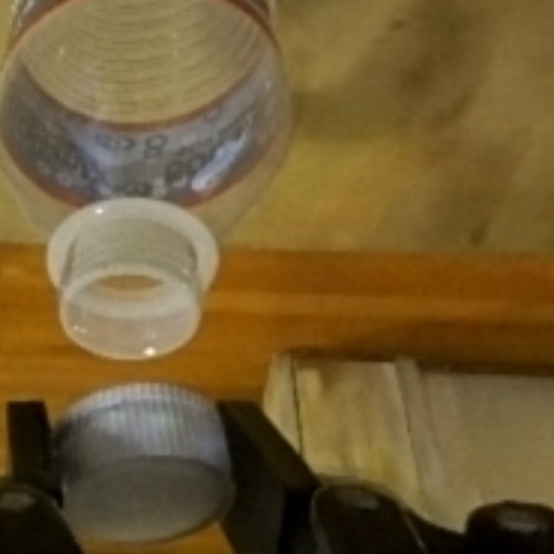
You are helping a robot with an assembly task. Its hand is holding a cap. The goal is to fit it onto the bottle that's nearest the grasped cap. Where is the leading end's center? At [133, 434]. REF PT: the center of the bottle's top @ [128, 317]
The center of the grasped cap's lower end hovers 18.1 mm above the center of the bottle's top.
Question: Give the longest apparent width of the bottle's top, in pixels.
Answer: 141
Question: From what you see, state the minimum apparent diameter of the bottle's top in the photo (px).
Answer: 91
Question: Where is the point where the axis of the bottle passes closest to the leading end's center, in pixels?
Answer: [125, 396]
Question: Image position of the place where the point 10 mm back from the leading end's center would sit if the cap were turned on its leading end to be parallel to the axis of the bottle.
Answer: [132, 482]
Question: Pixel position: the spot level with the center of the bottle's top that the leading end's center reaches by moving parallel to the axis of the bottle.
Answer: [136, 356]
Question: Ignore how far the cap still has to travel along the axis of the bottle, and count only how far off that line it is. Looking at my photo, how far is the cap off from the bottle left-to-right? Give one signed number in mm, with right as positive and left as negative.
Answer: +1.6 mm
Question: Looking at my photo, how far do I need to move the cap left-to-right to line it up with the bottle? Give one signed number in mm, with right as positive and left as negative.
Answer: -1.6 mm
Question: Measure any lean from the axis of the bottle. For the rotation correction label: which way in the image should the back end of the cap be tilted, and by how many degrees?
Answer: Left, 9°
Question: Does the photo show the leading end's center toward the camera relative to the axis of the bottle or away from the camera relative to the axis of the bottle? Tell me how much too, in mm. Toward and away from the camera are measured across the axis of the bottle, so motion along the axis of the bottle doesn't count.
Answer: 11.2 mm away
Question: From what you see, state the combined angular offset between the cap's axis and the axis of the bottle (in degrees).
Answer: 9
